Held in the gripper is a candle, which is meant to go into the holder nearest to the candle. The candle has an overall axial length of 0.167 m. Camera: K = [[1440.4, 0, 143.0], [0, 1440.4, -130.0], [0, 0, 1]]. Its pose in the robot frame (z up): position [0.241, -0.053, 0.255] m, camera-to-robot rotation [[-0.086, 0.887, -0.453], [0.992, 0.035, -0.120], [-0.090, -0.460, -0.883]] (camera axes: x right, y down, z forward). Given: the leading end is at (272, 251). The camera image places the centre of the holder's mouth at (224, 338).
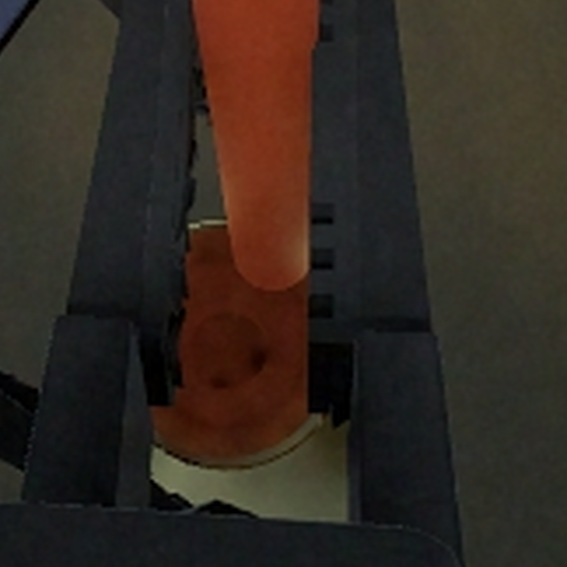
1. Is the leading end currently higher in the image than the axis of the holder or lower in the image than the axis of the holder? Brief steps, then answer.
Leading end at (272, 251), holder at (224, 338)
Gap along the axis ≈ 2.3 mm
Pushed straight in, it lands at (272, 255)
Its miss has a component of 81.9 px up in the image
Scale that way ≈ 7.04 px/mm
Offset = 81.9 / 7.04 = 11.6 mm
=> higher
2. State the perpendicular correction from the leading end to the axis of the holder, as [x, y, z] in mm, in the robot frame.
[12.2, -6.4, 0.0]
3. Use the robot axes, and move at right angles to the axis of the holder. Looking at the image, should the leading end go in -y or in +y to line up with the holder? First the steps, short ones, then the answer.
Move right ≈ -7.4 mm, along [-0.09, 1.00, 0.00]
Move down in the image ≈ 11.6 mm, along [1.00, 0.09, 0.00]
y: -7.4 × 1.0 + 11.6 × 0.09 = -6.4 mm
=> -y
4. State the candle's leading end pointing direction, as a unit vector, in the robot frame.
[0.01, 0.01, -1.00]
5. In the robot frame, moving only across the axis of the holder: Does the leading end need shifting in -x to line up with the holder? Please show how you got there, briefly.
Move right ≈ -7.4 mm, along [-0.09, 1.00, 0.00]
Move down in the image ≈ 11.6 mm, along [1.00, 0.09, 0.00]
x: -7.4 × -0.09 + 11.6 × 1.0 = 12.3 mm
=> no
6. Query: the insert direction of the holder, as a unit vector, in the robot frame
[0.00, 0.00, -1.00]
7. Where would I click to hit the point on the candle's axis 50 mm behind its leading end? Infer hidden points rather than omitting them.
(265, 149)
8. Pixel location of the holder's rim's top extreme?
(221, 230)
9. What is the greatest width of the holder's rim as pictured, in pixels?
222 px
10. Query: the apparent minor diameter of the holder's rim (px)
212 px
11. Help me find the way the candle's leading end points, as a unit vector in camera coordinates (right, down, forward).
[0.09, 0.47, 0.88]
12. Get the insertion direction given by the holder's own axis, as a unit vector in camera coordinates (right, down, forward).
[0.09, 0.46, 0.88]
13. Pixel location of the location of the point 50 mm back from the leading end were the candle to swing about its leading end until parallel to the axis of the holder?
(267, 153)
